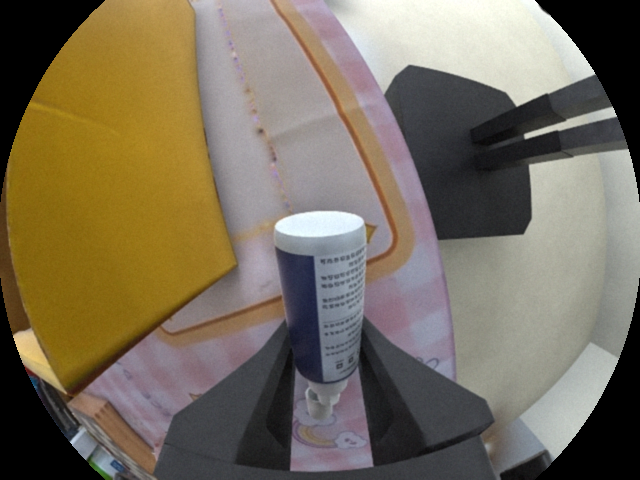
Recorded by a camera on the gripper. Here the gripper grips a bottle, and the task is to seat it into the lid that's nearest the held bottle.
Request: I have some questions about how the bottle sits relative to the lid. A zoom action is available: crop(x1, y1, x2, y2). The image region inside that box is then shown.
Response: crop(290, 310, 410, 430)
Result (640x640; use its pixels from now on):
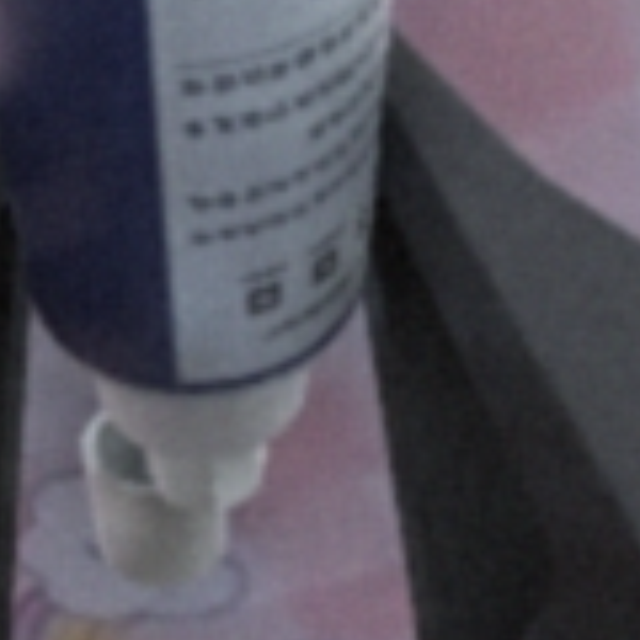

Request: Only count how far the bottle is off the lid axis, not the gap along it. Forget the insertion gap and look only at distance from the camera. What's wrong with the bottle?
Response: Too close to the camera.

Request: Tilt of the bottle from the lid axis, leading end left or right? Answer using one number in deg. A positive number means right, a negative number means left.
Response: +0.8

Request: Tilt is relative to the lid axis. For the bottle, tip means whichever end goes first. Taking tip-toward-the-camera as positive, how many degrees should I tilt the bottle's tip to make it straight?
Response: 13.9 degrees

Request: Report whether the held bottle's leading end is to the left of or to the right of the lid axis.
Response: Right

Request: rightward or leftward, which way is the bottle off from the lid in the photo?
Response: rightward

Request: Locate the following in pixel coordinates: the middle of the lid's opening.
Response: (155, 441)

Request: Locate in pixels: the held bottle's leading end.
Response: (207, 465)

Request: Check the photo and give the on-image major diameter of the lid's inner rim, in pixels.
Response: 122

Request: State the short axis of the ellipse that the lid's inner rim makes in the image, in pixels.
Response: 82

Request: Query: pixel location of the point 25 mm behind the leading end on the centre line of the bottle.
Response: (201, 357)

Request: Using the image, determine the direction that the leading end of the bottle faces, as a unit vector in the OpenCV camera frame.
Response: [0.05, 0.93, 0.36]

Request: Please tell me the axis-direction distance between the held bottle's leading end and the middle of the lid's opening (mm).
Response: 4.7

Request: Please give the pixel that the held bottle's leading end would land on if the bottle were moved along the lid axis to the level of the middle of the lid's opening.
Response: (208, 489)

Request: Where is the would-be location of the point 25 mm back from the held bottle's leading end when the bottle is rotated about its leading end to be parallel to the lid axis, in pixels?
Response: (201, 316)
